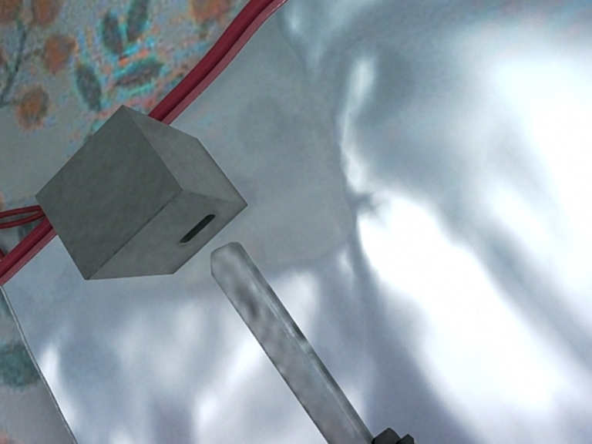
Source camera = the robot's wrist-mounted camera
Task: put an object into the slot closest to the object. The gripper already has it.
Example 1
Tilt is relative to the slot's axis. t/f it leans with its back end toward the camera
false

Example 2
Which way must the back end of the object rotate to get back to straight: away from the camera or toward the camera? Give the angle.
Toward the camera, 2°

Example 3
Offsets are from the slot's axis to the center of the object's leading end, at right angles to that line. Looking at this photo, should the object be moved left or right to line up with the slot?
It should be moved left.

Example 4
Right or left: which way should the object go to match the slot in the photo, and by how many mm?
Left, 2 mm

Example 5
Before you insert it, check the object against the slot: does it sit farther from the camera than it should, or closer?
Farther

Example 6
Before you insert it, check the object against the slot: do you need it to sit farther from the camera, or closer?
Closer
